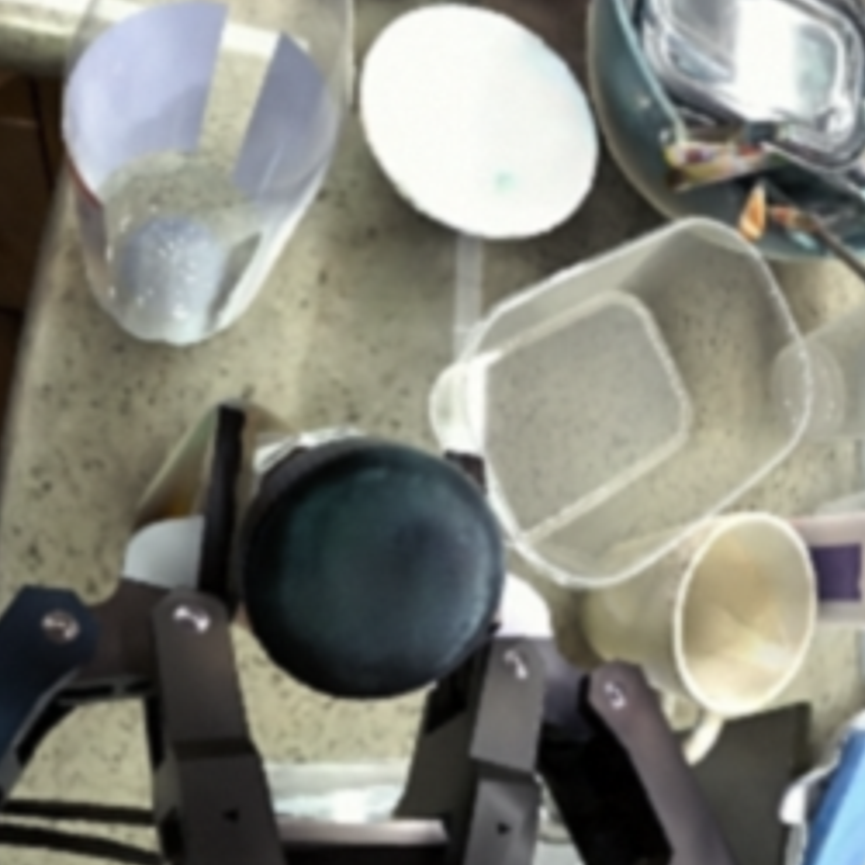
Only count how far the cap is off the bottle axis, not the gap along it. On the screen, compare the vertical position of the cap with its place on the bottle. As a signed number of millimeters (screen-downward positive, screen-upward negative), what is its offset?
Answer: +5.2 mm
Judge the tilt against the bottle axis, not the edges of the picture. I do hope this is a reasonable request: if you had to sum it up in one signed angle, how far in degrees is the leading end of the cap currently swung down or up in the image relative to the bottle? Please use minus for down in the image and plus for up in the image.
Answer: +12.9°
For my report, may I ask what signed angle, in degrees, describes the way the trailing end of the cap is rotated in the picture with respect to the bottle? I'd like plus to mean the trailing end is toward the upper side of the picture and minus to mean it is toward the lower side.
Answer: -12.9°
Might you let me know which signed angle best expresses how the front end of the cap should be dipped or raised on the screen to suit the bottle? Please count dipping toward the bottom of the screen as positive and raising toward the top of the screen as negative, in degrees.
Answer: +12.9°
